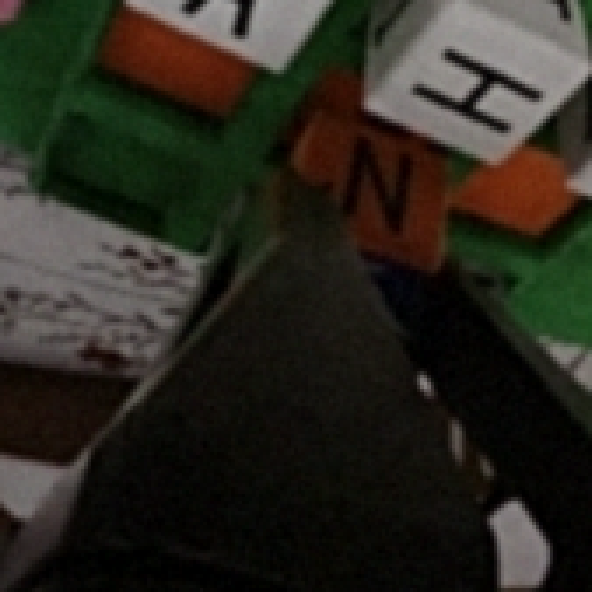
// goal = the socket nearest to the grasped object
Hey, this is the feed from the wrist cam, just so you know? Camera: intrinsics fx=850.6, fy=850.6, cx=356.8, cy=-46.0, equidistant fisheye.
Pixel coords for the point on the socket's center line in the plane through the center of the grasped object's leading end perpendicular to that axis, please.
(360, 175)
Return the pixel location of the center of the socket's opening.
(362, 145)
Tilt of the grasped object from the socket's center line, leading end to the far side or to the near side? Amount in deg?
Far side, 2°
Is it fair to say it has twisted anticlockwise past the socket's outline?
Yes
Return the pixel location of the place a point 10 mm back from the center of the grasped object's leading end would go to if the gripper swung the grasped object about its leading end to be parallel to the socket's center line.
(355, 229)
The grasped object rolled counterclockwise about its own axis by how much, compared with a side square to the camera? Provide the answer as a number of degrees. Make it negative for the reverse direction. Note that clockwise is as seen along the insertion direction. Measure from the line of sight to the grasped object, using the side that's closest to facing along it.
-15
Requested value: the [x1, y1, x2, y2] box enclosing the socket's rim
[259, 64, 472, 212]
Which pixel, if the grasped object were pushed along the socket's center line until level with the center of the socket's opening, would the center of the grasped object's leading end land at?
(362, 143)
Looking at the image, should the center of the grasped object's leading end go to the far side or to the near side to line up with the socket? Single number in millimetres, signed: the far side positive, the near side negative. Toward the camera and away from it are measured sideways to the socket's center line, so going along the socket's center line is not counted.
0.4
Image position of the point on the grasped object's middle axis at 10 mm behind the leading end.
(349, 226)
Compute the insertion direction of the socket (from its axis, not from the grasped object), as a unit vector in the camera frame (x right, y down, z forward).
[0.06, -0.57, 0.82]
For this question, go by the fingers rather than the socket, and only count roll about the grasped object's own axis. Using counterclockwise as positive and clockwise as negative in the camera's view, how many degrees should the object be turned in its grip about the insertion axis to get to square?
-13°
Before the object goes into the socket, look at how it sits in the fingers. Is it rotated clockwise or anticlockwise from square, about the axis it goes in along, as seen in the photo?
It's rotated anticlockwise from square.
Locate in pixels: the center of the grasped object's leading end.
(360, 173)
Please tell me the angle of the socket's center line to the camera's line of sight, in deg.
48°
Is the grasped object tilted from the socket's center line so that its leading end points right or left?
Right
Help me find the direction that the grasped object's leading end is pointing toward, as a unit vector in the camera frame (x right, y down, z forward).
[0.14, -0.53, 0.84]
